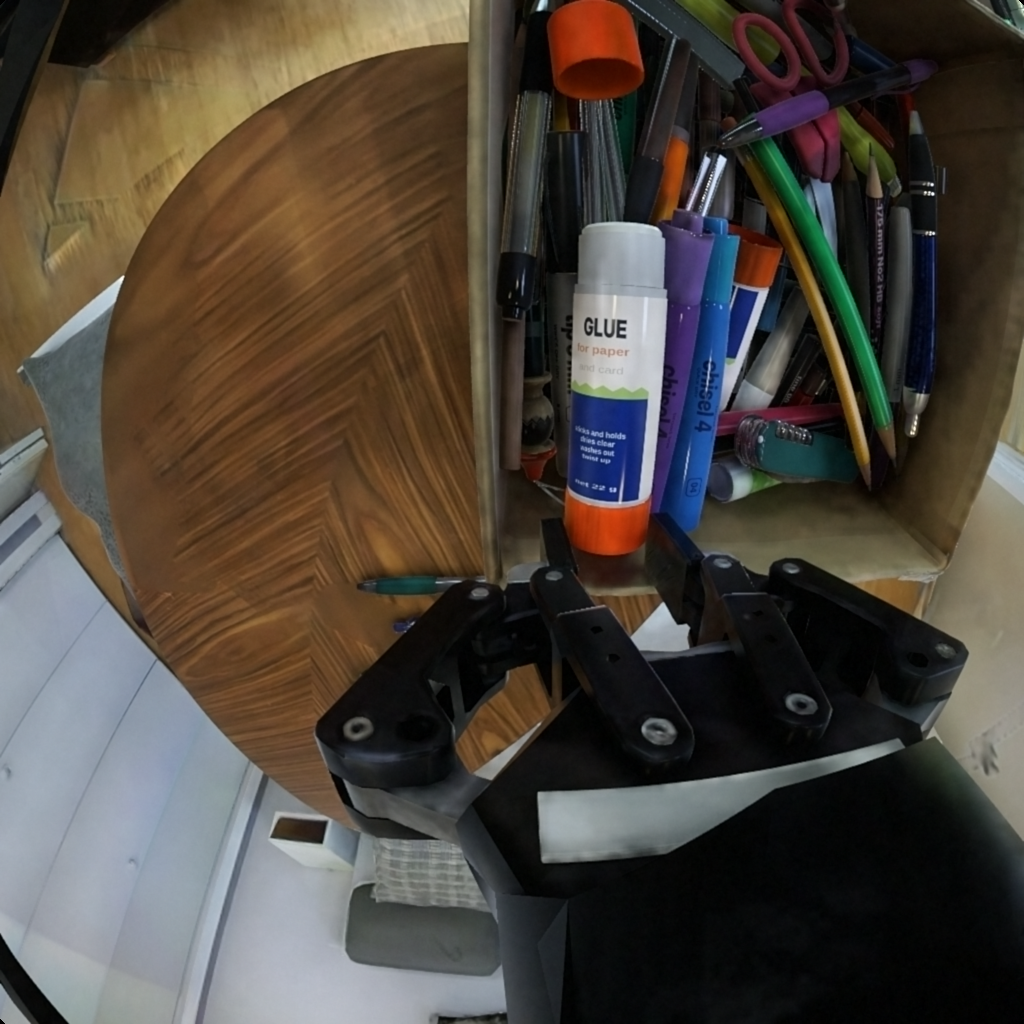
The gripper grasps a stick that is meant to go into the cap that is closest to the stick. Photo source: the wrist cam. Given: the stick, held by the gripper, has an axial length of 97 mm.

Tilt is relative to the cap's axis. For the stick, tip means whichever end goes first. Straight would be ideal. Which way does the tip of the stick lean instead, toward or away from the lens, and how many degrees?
Toward the lens, 7°

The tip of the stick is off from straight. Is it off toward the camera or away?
toward

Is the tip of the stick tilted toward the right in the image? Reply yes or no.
yes
